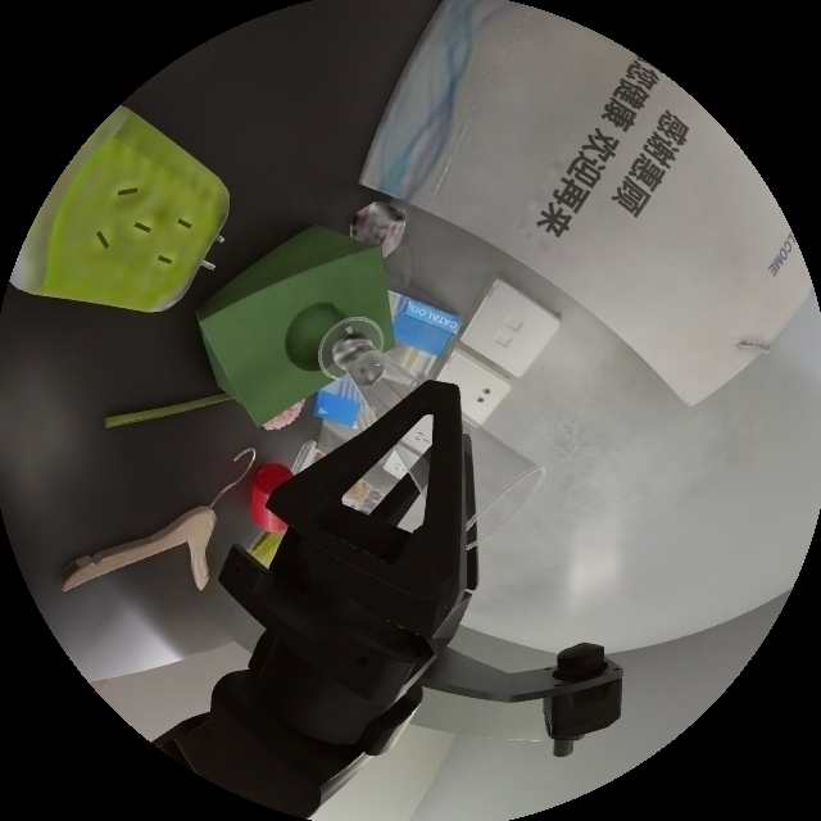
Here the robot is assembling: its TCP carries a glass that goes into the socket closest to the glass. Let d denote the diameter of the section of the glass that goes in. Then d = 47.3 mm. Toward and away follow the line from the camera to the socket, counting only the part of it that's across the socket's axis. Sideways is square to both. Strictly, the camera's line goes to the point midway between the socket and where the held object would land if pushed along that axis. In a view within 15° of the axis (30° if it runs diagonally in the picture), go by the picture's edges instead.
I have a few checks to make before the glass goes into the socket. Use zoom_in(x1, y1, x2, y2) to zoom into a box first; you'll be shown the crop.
zoom_in(180, 120, 660, 600)
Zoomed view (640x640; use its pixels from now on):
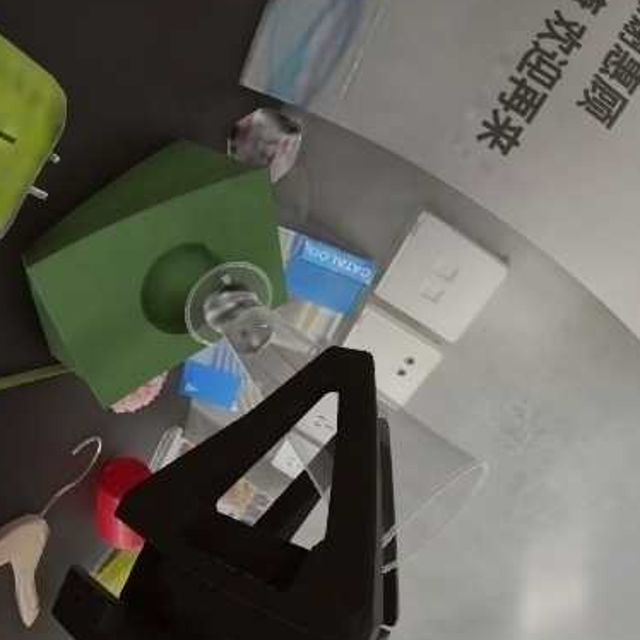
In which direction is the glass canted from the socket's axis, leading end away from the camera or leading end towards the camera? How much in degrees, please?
4° away
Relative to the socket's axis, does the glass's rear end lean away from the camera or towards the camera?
towards
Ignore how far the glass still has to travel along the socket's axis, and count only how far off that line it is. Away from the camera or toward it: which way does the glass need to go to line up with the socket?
toward
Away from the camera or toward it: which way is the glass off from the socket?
away
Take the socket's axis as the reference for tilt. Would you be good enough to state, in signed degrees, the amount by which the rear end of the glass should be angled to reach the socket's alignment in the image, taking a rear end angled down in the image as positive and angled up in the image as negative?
-8°
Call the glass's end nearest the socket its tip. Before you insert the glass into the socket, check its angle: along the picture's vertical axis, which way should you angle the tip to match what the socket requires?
Down
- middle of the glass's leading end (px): (229, 305)
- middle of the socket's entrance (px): (186, 289)
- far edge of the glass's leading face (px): (258, 327)
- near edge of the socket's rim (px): (150, 265)
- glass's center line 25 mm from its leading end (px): (251, 329)
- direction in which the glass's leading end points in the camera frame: [-0.54, -0.58, 0.61]
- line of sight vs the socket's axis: 32°
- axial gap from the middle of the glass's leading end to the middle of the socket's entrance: 18 mm
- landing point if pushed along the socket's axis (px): (212, 294)
